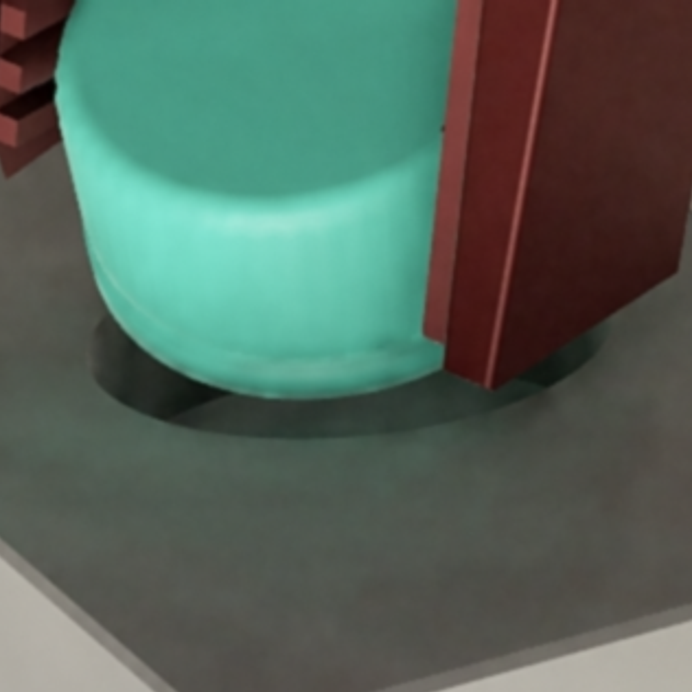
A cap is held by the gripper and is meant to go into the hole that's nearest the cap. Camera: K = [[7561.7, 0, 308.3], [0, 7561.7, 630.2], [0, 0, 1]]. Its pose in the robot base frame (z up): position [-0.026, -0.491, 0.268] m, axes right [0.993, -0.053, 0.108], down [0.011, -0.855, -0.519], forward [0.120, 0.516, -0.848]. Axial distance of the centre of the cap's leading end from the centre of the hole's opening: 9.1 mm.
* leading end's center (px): [335, 209]
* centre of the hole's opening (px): [349, 332]
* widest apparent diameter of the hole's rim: 527 px
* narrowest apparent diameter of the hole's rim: 203 px
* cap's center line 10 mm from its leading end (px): [311, 107]
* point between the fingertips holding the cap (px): [299, 198]
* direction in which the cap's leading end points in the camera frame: [0.16, 0.63, 0.76]
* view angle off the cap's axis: 43.2 degrees
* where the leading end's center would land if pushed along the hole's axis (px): [346, 335]

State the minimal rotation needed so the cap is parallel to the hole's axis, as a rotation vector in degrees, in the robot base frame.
[-25, 4, -7]

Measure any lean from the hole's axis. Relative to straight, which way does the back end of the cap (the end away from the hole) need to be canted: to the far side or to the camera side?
Far side

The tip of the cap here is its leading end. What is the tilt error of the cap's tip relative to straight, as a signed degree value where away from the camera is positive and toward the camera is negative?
+25.4°

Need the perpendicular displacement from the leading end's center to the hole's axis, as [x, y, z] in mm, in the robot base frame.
[0.3, 0.4, -0.2]

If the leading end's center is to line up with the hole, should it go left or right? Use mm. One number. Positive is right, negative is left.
0.2

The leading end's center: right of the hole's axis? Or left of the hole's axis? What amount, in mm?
0.2 mm left

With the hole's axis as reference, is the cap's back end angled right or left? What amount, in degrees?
5.7 degrees left

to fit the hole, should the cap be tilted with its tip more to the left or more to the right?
left
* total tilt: 26.0 degrees
